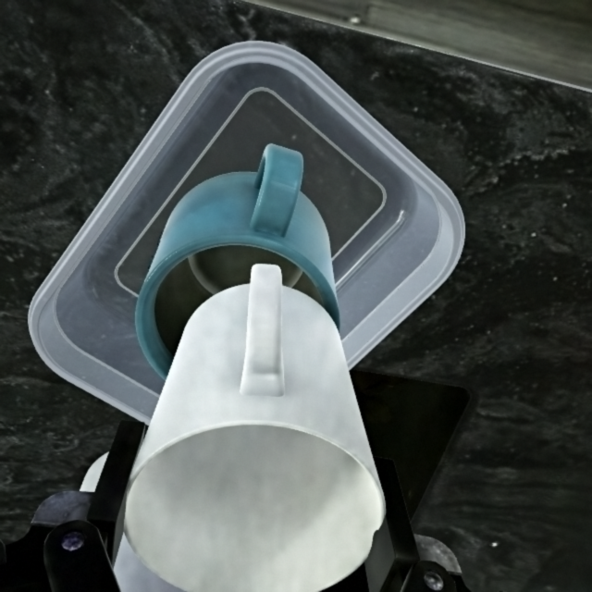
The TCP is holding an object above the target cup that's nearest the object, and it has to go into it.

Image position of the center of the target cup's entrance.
(238, 330)
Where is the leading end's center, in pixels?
(261, 353)
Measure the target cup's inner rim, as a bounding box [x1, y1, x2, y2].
[143, 244, 331, 402]
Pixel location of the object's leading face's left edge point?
(180, 347)
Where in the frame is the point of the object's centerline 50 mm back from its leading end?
(258, 439)
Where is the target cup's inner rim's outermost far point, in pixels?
(233, 403)
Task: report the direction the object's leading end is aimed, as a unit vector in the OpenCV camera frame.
[-0.03, -0.47, 0.88]
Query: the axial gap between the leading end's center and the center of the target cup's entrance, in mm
1.2 mm
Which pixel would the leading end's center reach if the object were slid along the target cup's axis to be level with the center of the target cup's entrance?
(261, 351)
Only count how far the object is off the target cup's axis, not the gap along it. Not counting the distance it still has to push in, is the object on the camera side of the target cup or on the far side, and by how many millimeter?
On the far side, 9.7 mm.
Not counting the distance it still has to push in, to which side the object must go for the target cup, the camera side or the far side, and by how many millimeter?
To the camera side, 9.7 mm.
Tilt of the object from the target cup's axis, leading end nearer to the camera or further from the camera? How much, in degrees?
Further, 1°
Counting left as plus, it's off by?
-10.0 mm
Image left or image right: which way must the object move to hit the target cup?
Image left
